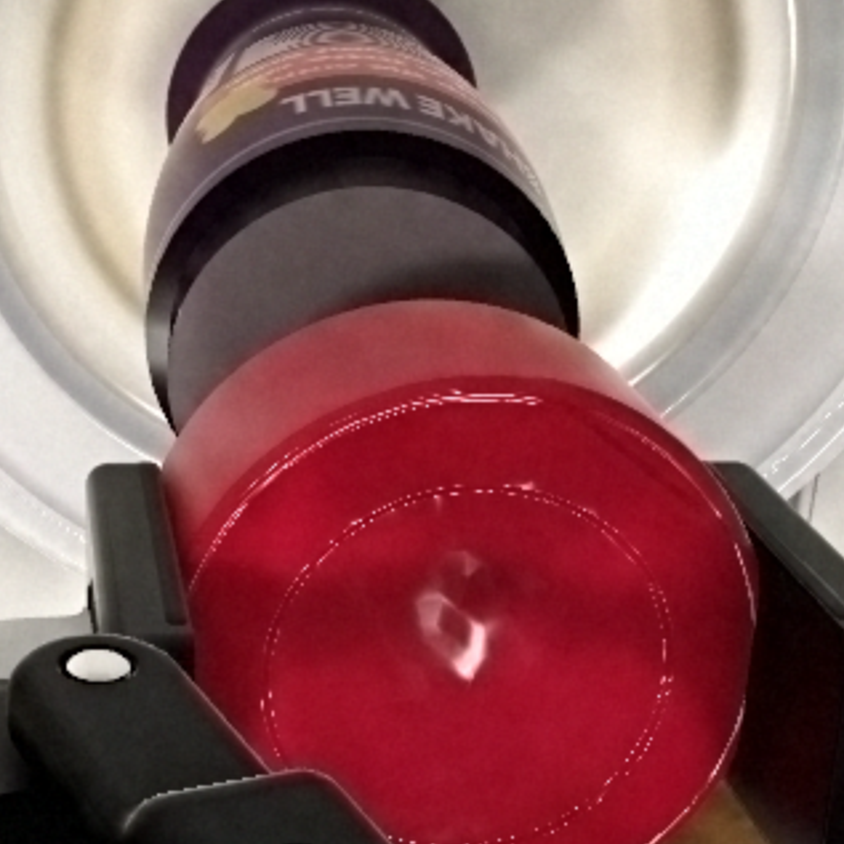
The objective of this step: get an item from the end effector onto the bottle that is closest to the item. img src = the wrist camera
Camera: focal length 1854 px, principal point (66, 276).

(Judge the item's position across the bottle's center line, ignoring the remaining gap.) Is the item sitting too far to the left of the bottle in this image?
No
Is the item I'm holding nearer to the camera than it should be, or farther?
It's farther than it should be.
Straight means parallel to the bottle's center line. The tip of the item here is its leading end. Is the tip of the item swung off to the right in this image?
No.
